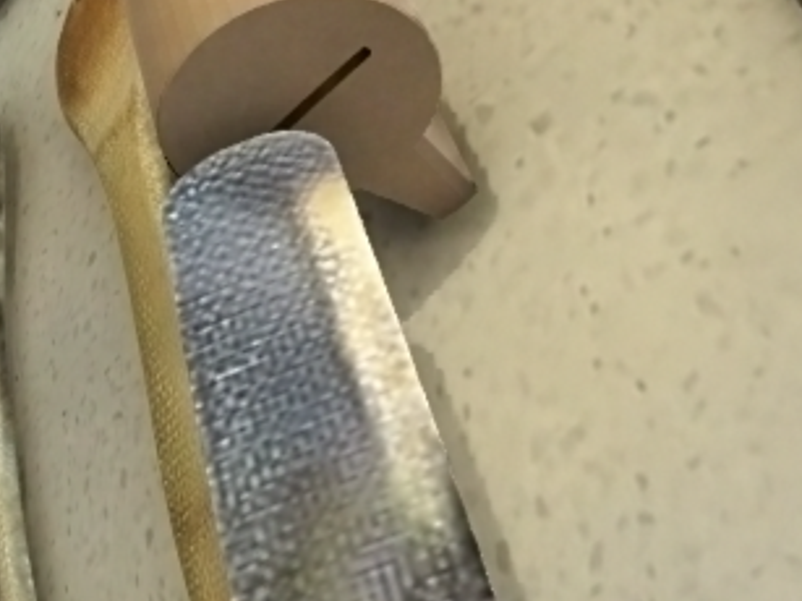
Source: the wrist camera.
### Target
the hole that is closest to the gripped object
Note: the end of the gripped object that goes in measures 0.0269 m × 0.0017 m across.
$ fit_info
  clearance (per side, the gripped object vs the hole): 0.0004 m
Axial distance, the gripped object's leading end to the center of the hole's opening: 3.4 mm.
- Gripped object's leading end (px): (234, 147)
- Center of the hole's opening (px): (303, 108)
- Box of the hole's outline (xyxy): [239, 46, 369, 168]
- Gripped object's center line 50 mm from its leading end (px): (305, 372)
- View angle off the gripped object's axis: 34.7 degrees
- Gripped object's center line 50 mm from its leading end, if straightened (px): (316, 399)
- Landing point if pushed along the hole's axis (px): (230, 133)
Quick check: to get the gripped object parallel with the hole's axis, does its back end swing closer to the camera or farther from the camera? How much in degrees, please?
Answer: Farther, 6.5 degrees
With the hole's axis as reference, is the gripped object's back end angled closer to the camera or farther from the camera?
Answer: Closer
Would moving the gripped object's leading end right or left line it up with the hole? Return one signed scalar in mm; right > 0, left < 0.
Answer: 11.4
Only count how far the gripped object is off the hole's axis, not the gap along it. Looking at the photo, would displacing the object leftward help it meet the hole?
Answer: No
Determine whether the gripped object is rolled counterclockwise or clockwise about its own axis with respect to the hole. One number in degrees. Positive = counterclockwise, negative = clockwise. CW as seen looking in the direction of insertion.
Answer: -28.1
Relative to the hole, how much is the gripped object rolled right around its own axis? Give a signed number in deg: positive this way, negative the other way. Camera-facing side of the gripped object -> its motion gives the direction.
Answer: 28.1
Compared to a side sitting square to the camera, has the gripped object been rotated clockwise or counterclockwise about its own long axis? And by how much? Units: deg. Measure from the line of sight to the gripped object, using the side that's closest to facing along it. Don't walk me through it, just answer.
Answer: Counterclockwise, 7.2 degrees
